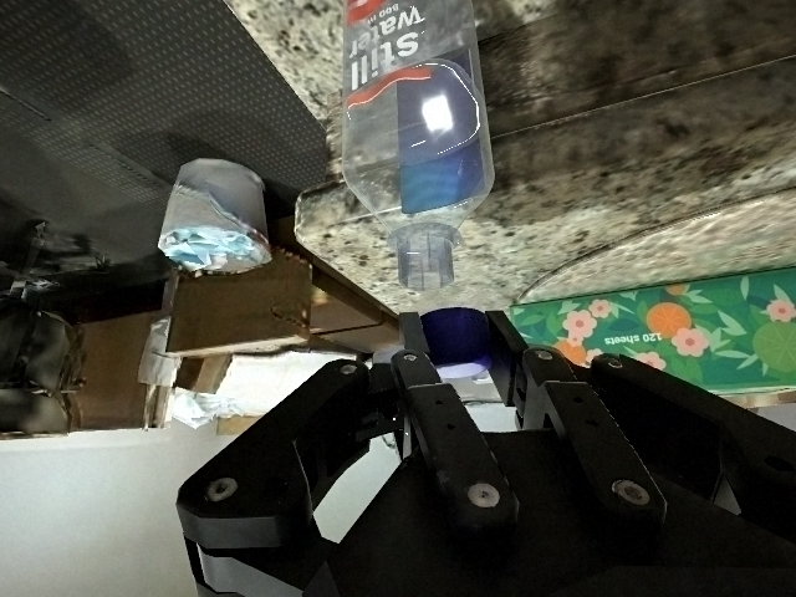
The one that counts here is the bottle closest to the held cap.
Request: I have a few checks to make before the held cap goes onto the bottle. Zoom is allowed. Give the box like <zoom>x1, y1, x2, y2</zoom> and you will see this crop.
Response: <zoom>370, 230, 530, 390</zoom>
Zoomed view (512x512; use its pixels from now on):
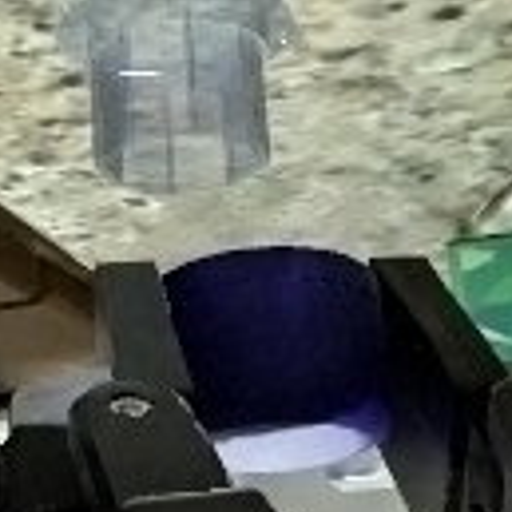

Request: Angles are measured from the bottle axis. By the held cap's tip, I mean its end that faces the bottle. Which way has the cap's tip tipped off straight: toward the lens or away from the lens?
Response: Away from the lens, by 6°.

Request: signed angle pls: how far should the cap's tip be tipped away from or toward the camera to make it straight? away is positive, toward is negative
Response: -6°

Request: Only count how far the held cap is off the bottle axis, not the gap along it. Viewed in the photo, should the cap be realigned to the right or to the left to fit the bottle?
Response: Left

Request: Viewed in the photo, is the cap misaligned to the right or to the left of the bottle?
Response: Right

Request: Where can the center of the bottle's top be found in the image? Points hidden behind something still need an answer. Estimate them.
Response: [182, 164]

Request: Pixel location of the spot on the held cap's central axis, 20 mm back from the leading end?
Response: [274, 444]

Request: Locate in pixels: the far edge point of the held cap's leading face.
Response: [261, 330]

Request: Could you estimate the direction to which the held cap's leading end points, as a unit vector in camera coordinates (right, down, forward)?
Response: [-0.03, -0.91, 0.42]

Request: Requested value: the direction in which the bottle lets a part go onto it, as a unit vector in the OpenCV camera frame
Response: [-0.04, -0.95, 0.32]

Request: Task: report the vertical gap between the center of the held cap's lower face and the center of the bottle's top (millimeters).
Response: 18.7 mm

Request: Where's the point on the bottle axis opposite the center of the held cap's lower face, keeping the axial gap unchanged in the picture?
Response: [191, 298]

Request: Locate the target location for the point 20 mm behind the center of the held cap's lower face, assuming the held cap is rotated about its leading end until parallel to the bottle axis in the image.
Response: [274, 447]
